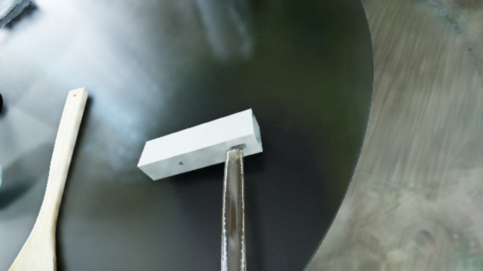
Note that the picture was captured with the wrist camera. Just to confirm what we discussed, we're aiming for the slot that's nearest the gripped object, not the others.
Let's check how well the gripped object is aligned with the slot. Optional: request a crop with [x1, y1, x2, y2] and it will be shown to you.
[190, 110, 290, 210]
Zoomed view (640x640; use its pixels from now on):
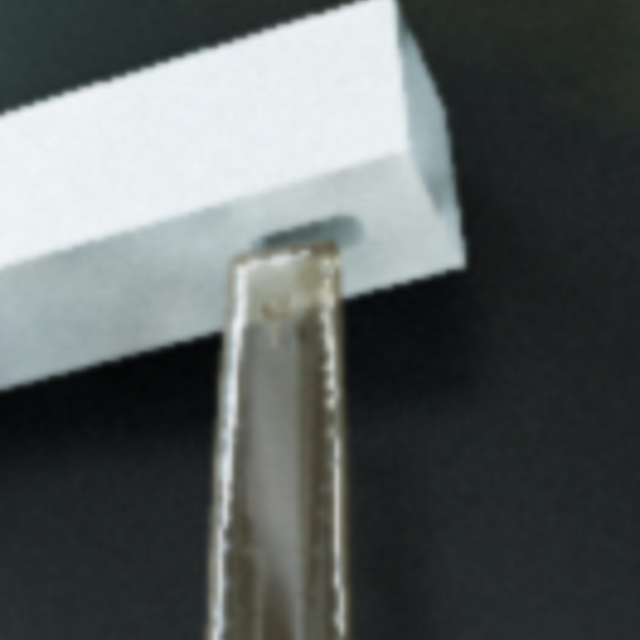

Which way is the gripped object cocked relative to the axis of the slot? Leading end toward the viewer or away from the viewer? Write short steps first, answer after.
Leading end at [284, 254]
50 mm back along its center line: [282, 548]
If it were straight, that would be at [289, 575]
The difference has a component of 24.3 px toward the viewer
At about 4.44 px/mm, that's 24.3 / 4.44 = 5.5 mm
Its back end leans asin(5.5 / 50) = 6° that way, so its leading end points away from the viewer
Final answer: away

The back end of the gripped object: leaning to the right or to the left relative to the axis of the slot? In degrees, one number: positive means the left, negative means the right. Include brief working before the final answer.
Leading end at [284, 254]
50 mm back along its center line: [282, 548]
If it were straight, that would be at [289, 575]
The difference has a component of 5.7 px to the left
At about 8.73 px/mm, that's 5.7 / 8.73 = 0.7 mm
Its back end leans asin(0.7 / 50) = 1° that way, so its leading end points to the right
Final answer: 1

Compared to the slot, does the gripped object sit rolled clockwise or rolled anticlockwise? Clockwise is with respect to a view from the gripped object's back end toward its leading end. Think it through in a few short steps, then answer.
Across its leading end, its midline runs from [231, 264] to [337, 245]
Matched to the slot, that would run from [234, 269] to [335, 239]
So it's rolled about 8° clockwise
Final answer: clockwise

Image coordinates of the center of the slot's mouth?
[308, 240]

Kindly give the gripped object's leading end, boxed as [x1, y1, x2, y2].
[230, 233, 339, 275]

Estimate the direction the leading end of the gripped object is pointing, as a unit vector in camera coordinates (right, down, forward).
[-0.02, -0.62, 0.78]

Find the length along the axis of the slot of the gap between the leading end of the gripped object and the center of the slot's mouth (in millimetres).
4.7 mm

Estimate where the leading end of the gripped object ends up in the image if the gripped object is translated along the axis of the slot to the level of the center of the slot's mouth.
[284, 230]

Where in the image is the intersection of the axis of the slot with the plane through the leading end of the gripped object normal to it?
[309, 265]
